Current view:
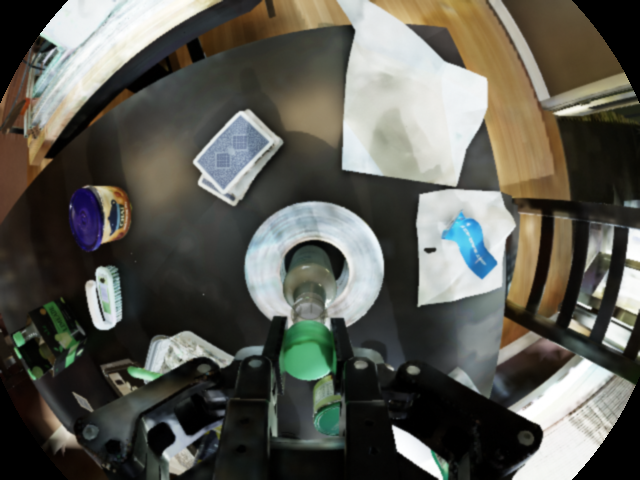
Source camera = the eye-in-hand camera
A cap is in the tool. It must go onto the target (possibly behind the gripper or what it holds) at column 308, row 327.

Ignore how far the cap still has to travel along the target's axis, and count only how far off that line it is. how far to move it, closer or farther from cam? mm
farther, 6 mm
